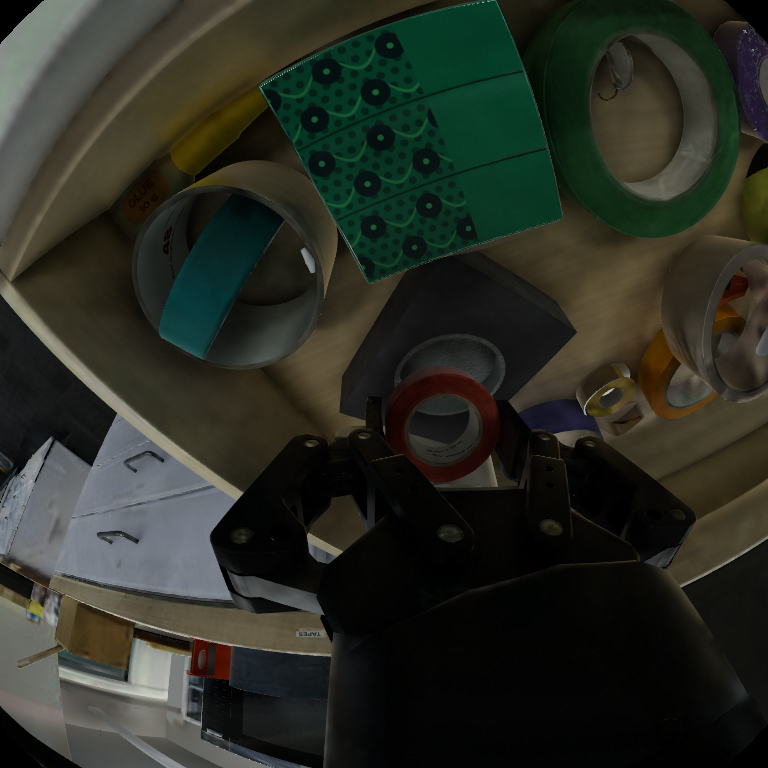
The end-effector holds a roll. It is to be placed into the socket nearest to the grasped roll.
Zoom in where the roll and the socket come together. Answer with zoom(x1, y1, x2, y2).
zoom(330, 270, 540, 480)
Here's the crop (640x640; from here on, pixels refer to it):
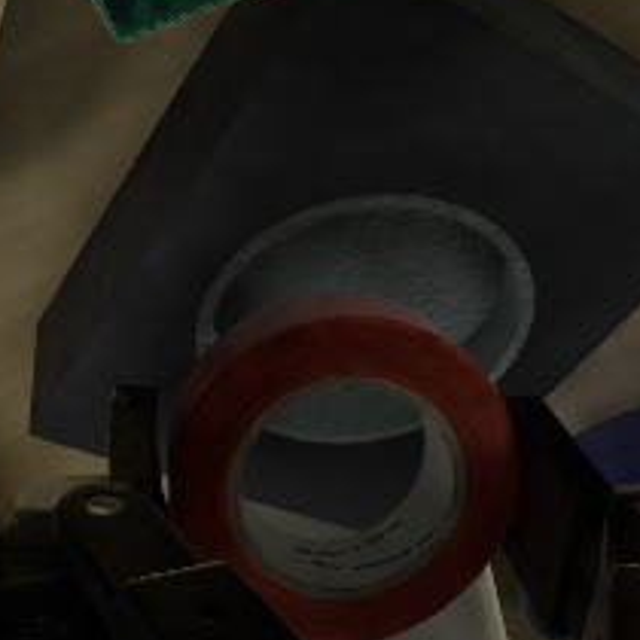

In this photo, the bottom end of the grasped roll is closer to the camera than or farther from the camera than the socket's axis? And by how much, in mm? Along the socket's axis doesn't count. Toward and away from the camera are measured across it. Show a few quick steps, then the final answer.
Leading end at [329, 449], socket at [368, 332]
Gap along the axis ≈ 18.5 mm
Pushed straight in, it lands at [316, 368]
Its miss has a component of 24.8 px farther from the camera
Scale that way ≈ 3.97 px/mm
Offset = 24.8 / 3.97 = 6.2 mm
Answer: Farther, 6.2 mm

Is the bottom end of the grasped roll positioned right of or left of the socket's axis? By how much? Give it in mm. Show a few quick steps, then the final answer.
Leading end at [329, 449], socket at [368, 332]
Gap along the axis ≈ 18.5 mm
Pushed straight in, it lands at [316, 368]
Its miss has a component of 57.8 px left
Scale that way ≈ 5.76 px/mm
Offset = 57.8 / 5.76 = 10.0 mm
Answer: Left, 10.0 mm

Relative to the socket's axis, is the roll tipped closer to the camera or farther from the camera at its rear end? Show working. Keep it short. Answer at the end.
If it were straight, the roll would be seen about 52° from end-on
It's seen about 22° from end-on
Its rear end leans 52 - 22 = 30° closer to the camera, so its leading end points farther from the camera
Answer: Closer

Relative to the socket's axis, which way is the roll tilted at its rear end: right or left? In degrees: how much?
Right, 6°

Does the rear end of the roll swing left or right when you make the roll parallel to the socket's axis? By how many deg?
Left, 6°

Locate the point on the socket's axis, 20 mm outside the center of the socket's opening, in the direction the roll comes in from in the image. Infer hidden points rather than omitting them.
[387, 421]

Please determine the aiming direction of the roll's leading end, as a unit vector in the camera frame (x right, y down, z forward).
[0.00, -0.25, 0.97]

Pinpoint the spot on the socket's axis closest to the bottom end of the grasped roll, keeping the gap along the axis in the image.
[385, 414]
